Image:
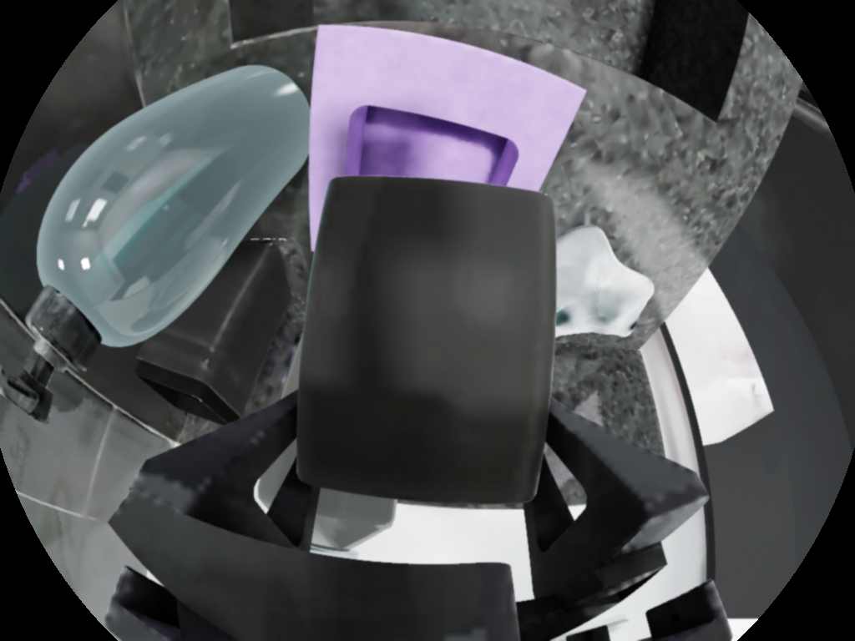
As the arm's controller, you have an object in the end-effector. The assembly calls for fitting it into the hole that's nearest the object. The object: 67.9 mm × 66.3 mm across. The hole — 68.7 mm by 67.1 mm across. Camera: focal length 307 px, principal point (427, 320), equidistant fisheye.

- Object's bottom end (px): (438, 225)
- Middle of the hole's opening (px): (420, 190)
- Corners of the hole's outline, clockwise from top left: (351, 102), (524, 144), (472, 262), (341, 233)
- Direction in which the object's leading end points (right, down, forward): [0.08, -0.99, 0.10]
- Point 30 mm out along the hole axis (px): (411, 228)
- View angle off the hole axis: 28°
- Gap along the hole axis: 25 mm
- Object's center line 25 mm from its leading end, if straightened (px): (433, 270)
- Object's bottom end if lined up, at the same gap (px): (413, 221)
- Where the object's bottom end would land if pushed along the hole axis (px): (442, 193)
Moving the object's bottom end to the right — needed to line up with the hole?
No
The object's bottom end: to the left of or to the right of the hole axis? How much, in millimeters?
9 mm right
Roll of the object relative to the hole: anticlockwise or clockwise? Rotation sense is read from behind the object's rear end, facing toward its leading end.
Anticlockwise
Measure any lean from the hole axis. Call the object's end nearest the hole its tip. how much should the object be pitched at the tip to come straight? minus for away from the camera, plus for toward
-32°
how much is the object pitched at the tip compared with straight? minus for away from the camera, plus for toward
+32°
